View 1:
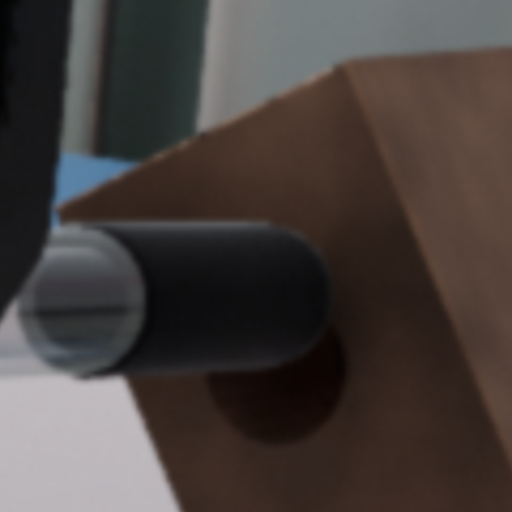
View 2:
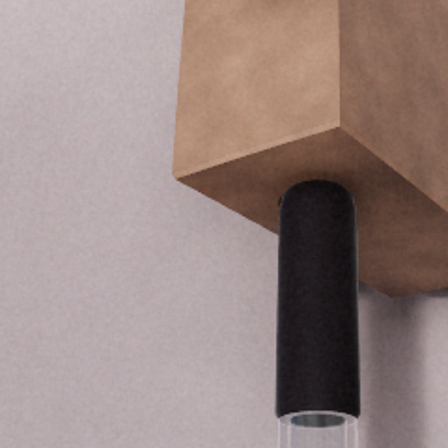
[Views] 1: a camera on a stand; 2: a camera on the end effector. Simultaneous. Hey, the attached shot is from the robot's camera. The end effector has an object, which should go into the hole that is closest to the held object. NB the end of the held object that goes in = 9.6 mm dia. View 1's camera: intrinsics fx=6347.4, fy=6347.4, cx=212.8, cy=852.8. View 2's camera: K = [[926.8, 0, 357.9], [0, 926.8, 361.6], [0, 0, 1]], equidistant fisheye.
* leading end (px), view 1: (277, 295)
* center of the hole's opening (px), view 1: (275, 367)
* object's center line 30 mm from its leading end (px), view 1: (71, 300)
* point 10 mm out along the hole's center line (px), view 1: (209, 378)
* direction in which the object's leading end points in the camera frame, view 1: [0.43, -0.09, 0.90]
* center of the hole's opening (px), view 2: (317, 203)
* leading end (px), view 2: (317, 194)
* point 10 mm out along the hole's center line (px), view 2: (318, 275)
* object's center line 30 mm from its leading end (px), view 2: (317, 431)
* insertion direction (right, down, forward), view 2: [-0.02, -0.97, 0.25]
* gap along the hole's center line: 1.1 mm
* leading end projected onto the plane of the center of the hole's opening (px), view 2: (317, 186)
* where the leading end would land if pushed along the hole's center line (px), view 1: (284, 294)

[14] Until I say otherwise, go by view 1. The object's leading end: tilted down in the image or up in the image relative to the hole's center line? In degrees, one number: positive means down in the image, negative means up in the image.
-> 3

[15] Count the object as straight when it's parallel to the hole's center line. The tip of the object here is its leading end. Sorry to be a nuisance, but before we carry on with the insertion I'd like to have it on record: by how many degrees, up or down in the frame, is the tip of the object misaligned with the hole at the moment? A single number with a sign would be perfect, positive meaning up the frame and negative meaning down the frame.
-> -3°

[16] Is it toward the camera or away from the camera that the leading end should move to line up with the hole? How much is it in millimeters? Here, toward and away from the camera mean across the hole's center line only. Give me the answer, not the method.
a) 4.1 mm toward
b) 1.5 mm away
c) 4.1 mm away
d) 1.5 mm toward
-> b

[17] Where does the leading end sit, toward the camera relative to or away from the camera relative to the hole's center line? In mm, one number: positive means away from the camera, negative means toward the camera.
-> -1.5
